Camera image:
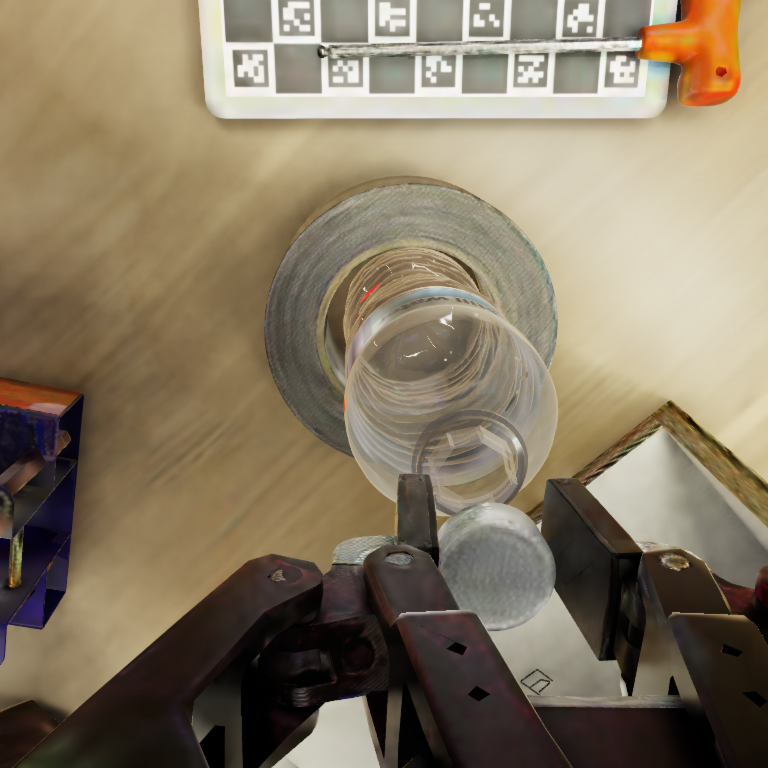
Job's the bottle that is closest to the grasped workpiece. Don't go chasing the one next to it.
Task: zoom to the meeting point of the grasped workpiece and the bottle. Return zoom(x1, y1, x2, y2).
zoom(350, 460, 620, 730)
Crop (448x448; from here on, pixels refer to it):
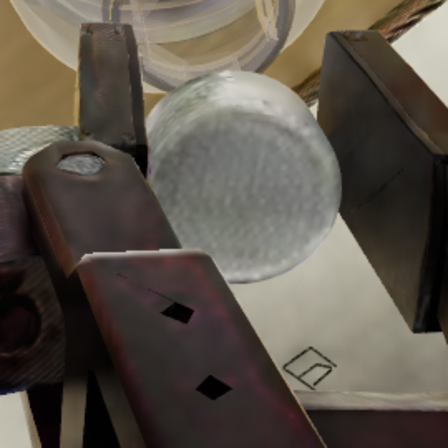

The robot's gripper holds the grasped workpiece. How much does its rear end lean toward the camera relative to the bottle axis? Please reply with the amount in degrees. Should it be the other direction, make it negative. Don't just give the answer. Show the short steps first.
If it were straight, the grasped workpiece would be seen about 33° from end-on
It's seen about 32° from end-on
Its rear end leans 33 - 32 = 1° toward the camera, so its leading end points away from the camera
So: 1

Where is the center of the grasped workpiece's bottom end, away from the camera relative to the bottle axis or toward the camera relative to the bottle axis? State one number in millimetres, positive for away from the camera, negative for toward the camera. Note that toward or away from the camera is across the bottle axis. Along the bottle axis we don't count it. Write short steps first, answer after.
Leading end at (228, 159), bottle at (205, 30)
Gap along the axis ≈ 17.5 mm
Pushed straight on, it lands at (208, 95)
Its miss has a component of 62.9 px away from the camera
Scale that way ≈ 6.1 px/mm
Offset = 62.9 / 6.1 = 10.3 mm
So: 10.3

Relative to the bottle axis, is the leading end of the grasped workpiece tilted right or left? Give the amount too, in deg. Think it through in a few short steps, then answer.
Leading end at (228, 159)
10 mm back along its center line: (243, 199)
If it were straight, that would be at (241, 201)
The difference has a component of 2.2 px right
At about 7.92 px/mm, that's 2.2 / 7.92 = 0.3 mm
Its rear end leans asin(0.3 / 10) = 2° that way, so its leading end points left
So: 2 deg left

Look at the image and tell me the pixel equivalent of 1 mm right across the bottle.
6.9

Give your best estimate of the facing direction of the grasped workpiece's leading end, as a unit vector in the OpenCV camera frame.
[-0.06, -0.29, 0.96]

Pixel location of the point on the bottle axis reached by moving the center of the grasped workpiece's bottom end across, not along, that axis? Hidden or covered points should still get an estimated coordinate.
(225, 89)

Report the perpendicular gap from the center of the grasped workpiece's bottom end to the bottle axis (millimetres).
10.6
